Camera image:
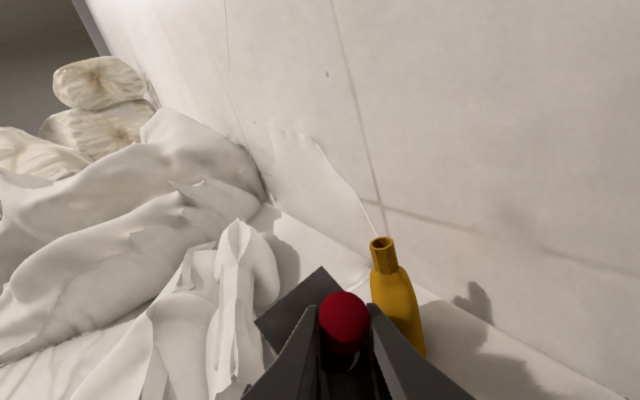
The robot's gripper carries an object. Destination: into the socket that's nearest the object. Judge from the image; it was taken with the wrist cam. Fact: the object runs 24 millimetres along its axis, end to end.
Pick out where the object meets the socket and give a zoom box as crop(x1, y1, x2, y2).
crop(260, 260, 400, 400)
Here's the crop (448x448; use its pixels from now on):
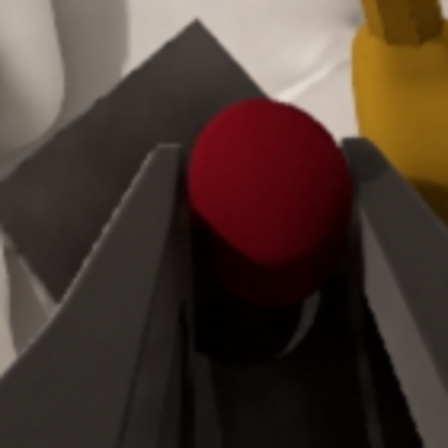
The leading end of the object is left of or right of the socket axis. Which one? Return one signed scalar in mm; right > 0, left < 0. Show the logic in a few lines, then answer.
Leading end at (265, 219), socket at (234, 269)
Gap along the axis ≈ 3.3 mm
Pushed straight in, it lands at (262, 224)
Its miss has a component of 29.8 px right
Scale that way ≈ 8.68 px/mm
Offset = 29.8 / 8.68 = 3.4 mm
Answer: 3.4
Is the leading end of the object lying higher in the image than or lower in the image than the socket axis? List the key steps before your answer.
Leading end at (265, 219), socket at (234, 269)
Gap along the axis ≈ 3.3 mm
Pushed straight in, it lands at (262, 224)
Its miss has a component of 44.6 px up in the image
Scale that way ≈ 9.48 px/mm
Offset = 44.6 / 9.48 = 4.7 mm
Answer: Higher
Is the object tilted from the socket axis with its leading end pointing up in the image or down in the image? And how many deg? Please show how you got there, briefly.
Leading end at (265, 219)
20 mm back along its center line: (285, 186)
If it were straight, that would be at (286, 180)
The difference has a component of 6.3 px down in the image
At about 11.0 px/mm, that's 6.3 / 11.0 = 0.6 mm
Its back end leans asin(0.6 / 20) = 2° that way, so its leading end points up in the image
Answer: 2° up
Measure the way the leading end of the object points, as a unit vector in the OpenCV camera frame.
[-0.03, 0.52, 0.85]
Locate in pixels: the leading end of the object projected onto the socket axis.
(236, 264)
